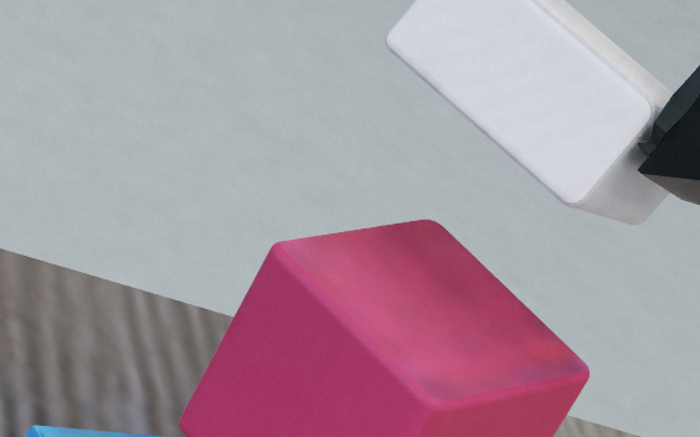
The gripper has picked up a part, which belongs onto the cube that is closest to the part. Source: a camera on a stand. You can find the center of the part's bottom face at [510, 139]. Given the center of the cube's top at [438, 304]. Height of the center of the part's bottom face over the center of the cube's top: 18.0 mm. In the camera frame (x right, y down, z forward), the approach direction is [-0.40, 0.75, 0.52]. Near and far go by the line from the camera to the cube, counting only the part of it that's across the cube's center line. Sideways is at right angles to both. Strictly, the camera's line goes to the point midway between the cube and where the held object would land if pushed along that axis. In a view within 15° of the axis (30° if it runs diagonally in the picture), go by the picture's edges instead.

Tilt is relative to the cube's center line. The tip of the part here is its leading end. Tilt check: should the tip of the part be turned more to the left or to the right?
right

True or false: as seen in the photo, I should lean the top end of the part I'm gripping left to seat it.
True

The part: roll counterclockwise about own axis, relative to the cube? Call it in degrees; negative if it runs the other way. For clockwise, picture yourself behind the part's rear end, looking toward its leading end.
10

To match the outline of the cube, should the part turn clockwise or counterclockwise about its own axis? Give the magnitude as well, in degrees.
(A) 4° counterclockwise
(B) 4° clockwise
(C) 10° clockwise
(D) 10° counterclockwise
C

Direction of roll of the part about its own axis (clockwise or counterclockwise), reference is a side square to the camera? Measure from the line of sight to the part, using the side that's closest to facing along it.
clockwise

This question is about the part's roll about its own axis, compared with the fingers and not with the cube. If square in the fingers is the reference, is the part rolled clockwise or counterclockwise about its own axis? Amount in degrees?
counterclockwise, 1°

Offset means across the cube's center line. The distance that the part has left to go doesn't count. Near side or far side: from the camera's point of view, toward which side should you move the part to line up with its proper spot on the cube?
Near side

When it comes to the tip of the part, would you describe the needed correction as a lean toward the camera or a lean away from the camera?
Away

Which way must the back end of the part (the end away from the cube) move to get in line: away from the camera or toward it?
Toward it
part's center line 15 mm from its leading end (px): [593, 39]
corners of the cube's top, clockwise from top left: [272, 236], [437, 211], [600, 371], [438, 406]
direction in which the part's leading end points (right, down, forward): [-0.61, 0.76, 0.23]
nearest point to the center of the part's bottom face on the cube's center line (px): [510, 184]
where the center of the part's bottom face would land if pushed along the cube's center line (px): [439, 257]
